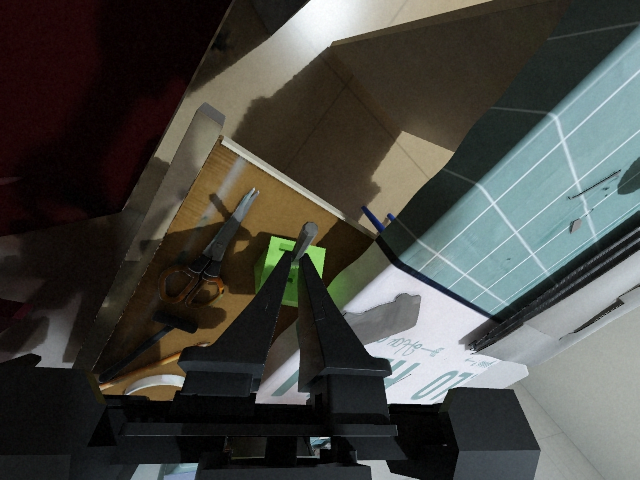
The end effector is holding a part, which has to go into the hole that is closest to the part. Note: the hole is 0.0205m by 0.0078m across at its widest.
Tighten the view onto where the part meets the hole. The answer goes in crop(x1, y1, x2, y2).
crop(220, 210, 320, 310)
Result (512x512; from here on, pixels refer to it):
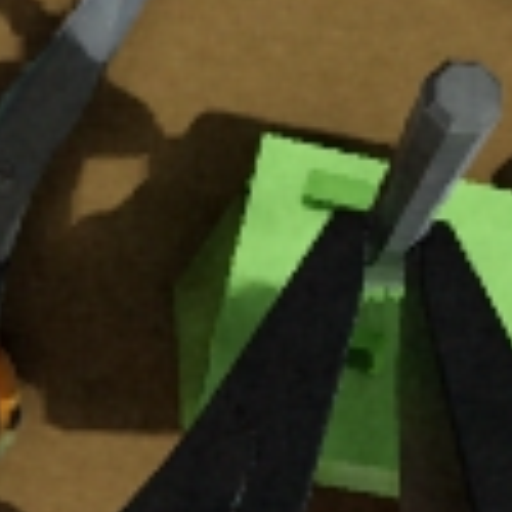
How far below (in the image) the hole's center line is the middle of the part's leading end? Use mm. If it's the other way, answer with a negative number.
-0.5
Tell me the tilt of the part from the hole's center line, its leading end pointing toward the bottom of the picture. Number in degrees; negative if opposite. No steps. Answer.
-4
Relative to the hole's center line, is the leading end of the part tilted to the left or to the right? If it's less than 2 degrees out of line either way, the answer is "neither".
right
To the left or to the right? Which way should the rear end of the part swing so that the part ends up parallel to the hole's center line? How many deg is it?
right, 3 degrees
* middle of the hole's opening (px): (328, 343)
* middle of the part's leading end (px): (360, 290)
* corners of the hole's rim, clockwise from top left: (275, 310), (388, 333), (381, 375), (266, 353)
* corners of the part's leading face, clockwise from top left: (309, 286), (410, 289), (410, 294), (308, 292)
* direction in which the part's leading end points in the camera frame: [-0.22, 0.29, 0.93]
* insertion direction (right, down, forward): [-0.27, 0.35, 0.90]
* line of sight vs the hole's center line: 14 degrees
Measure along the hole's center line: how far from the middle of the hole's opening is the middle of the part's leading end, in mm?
Can't tell exactly when looking along the axis: roughly 28 to 50 mm. A side view would settle it.
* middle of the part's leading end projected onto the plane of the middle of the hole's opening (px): (329, 340)
